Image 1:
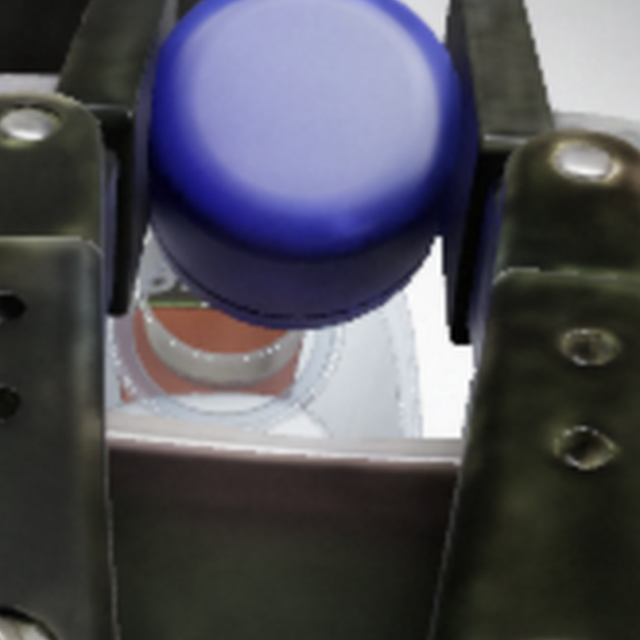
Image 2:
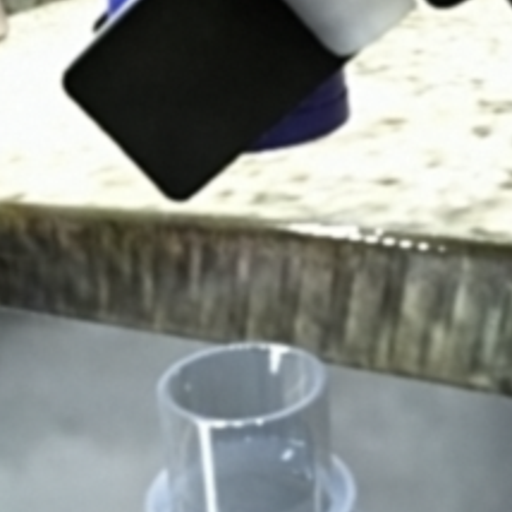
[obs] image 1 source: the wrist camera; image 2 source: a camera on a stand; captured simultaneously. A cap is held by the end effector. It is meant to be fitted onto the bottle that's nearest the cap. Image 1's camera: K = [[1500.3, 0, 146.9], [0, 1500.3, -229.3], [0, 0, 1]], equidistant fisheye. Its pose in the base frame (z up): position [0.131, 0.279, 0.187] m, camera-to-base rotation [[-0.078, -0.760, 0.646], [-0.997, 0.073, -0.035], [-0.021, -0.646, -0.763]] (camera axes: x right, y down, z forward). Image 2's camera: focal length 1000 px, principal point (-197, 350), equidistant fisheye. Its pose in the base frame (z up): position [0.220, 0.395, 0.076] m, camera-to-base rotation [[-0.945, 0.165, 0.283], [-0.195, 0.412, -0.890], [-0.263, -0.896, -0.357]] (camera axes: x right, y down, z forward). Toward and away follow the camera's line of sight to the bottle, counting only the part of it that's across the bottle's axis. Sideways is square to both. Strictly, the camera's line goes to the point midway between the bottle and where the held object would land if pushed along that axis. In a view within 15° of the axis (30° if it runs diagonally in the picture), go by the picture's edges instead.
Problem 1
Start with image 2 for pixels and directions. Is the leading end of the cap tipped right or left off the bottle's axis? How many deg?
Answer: left, 1 degree

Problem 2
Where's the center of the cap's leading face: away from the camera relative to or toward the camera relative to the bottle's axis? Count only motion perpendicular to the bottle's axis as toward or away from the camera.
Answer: away

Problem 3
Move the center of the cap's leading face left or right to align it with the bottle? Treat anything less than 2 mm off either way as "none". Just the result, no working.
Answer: left

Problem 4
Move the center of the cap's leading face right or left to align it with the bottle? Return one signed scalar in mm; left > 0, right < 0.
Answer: 3.8
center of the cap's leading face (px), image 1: (295, 191)
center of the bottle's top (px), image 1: (227, 274)
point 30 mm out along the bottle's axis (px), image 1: (235, 175)
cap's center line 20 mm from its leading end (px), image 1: (304, 106)
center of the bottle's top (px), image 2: (242, 382)
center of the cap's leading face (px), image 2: (239, 124)
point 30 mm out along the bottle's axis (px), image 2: (219, 177)
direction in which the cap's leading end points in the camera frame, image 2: [0.26, 0.89, 0.38]
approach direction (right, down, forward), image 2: [0.26, 0.90, 0.36]
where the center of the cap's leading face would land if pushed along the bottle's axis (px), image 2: (266, 359)
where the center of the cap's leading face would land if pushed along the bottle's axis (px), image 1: (276, 305)

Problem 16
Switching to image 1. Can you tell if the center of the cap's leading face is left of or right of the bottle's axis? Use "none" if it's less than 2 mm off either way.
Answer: right

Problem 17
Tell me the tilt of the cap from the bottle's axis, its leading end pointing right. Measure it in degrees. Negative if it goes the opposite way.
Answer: 1
